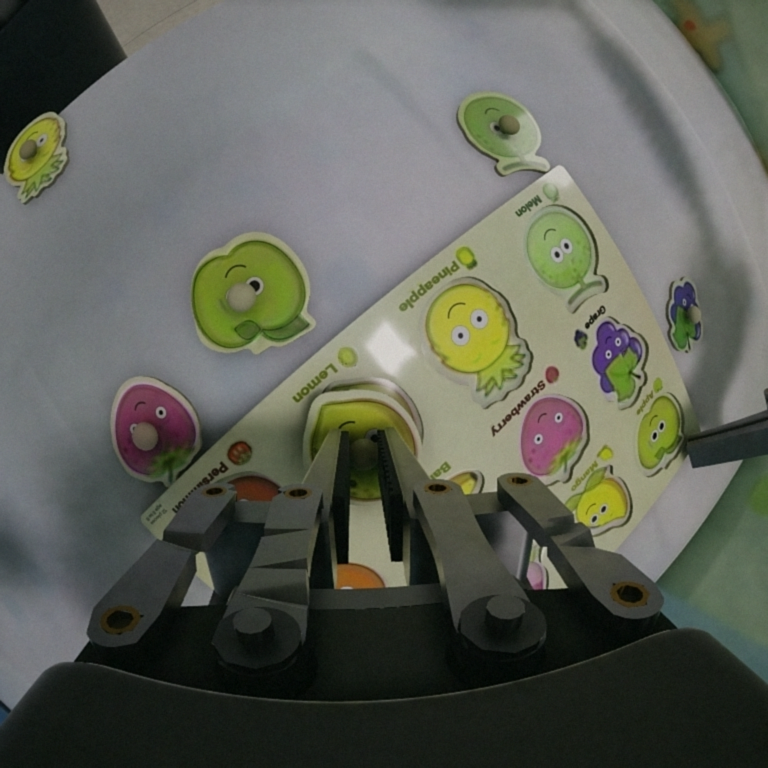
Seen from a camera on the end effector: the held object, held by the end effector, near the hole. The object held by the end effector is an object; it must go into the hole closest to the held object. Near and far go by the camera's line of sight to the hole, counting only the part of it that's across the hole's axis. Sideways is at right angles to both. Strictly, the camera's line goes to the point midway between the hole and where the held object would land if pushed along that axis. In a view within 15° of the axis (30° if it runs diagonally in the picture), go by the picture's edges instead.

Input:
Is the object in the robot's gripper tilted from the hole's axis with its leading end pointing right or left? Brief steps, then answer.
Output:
Leading end at x=362, y=448
10 mm back along its center line: x=363, y=455
If it were straight, that would be at x=366, y=454
The difference has a component of 2.8 px left
At about 2.53 px/mm, that's 2.8 / 2.53 = 1.1 mm
Its rear end leans asin(1.1 / 10) = 6° that way, so its leading end points right
Answer: right
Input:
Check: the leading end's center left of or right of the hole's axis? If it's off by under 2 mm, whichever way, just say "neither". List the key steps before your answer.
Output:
Leading end at x=362, y=448, hole at x=369, y=435
Gap along the axis ≈ 12.5 mm
Pushed straight in, it lands at x=359, y=441
Its miss has a component of 12.4 px left
Scale that way ≈ 2.21 px/mm
Offset = 12.4 / 2.21 = 5.6 mm
Answer: left
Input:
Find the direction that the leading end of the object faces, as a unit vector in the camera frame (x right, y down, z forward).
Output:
[-0.08, -0.11, 0.99]
